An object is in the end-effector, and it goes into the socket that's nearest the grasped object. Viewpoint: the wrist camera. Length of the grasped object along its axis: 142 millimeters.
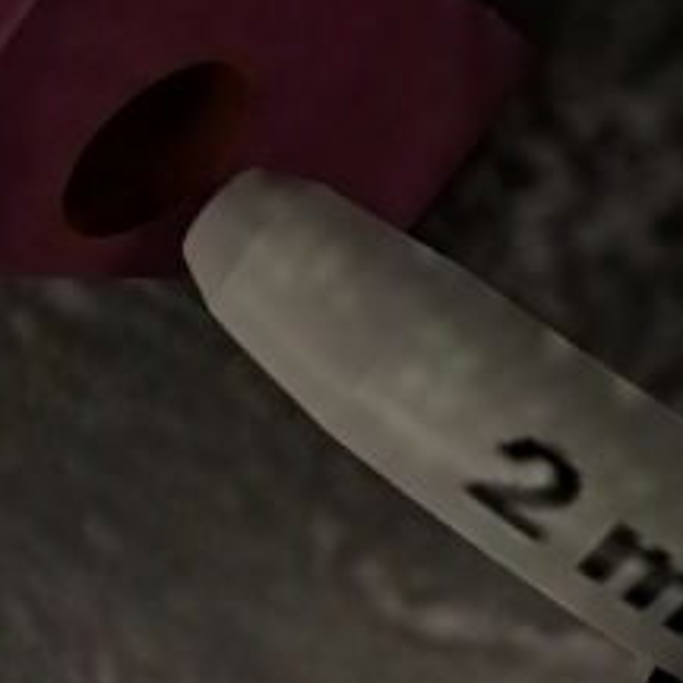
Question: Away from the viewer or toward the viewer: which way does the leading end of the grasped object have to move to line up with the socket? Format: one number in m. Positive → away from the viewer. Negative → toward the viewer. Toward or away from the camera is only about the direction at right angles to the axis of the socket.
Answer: -0.0034
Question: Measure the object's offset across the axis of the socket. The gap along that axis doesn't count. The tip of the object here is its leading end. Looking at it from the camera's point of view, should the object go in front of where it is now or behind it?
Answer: front
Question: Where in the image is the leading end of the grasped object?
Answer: [218, 210]
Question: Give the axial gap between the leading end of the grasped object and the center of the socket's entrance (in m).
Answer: 0.0068
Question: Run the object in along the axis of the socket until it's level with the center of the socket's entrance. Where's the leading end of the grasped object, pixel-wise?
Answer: [173, 163]
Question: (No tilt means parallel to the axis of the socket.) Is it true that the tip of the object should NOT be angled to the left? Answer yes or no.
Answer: yes
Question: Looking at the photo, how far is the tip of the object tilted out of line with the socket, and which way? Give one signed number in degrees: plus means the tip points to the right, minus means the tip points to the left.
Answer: -6.3°
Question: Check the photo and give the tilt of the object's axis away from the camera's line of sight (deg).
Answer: 73.5
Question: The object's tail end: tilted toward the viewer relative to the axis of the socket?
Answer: no
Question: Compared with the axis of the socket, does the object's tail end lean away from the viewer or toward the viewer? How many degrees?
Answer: 7.1° away
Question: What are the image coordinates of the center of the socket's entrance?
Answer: [159, 153]
